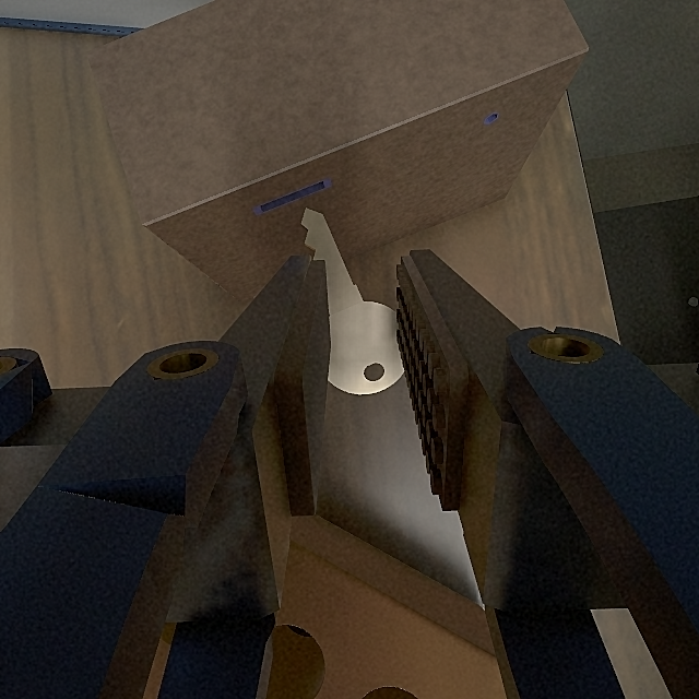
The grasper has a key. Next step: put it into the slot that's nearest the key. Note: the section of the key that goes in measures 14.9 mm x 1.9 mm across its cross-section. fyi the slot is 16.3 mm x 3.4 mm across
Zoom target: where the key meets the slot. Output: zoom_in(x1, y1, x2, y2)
zoom_in(120, 70, 480, 430)
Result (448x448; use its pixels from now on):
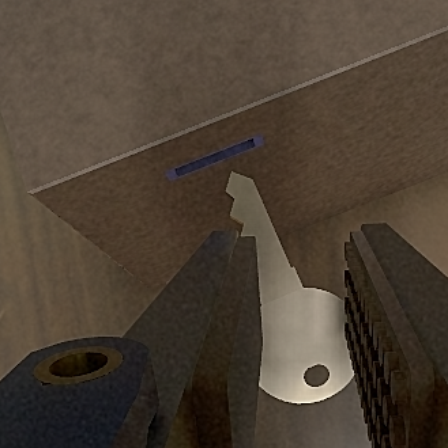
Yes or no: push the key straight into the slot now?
No. Swing the key's tail end 6° toward the viewer, pivoting on its leading end. Shift the key 2 mm to the left and 3 mm away from the viewer. Then slide it straight in.
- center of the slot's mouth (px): (215, 157)
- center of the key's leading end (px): (233, 172)
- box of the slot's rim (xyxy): [173, 138, 255, 177]
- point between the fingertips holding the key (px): (301, 293)
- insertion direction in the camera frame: [-0.36, -0.92, 0.16]
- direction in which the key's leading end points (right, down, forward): [-0.37, -0.93, 0.06]
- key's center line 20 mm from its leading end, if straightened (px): (270, 268)
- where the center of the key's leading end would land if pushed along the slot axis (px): (222, 146)
